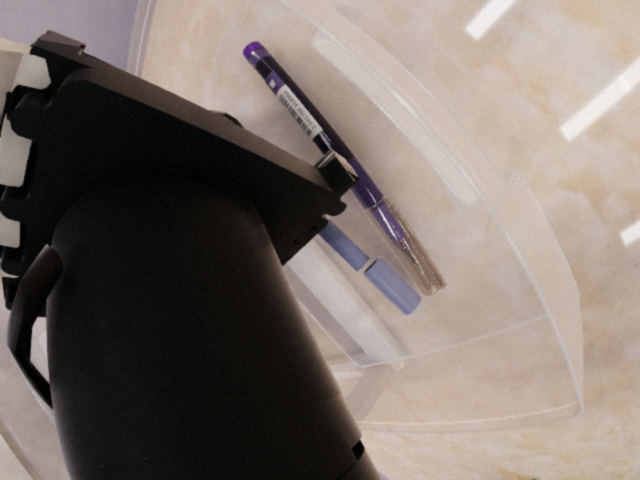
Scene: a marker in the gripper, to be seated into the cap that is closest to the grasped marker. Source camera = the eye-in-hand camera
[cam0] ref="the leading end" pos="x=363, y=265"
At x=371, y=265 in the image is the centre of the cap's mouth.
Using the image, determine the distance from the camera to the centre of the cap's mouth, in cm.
14.4 cm

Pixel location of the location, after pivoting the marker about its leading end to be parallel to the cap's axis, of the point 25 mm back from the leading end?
x=326, y=228

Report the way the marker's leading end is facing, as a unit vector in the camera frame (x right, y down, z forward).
[0.71, 0.69, -0.10]

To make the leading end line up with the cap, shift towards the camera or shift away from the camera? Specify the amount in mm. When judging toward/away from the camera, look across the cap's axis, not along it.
Hard to tell from this view: probably between 5.0 mm towards and 22.0 mm away. A closer look or another angle would help.

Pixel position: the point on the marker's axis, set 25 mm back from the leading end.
x=326, y=228

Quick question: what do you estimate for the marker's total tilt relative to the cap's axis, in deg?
1 degree
